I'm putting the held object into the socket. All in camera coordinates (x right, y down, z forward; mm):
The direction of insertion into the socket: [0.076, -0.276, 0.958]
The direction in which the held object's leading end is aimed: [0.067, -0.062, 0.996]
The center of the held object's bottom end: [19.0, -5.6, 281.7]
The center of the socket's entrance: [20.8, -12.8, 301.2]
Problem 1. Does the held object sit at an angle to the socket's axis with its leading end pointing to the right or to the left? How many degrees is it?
0 degrees
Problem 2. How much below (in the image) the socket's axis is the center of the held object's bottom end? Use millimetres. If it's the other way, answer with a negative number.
1.5
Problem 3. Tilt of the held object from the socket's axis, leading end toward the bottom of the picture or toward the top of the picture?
Down
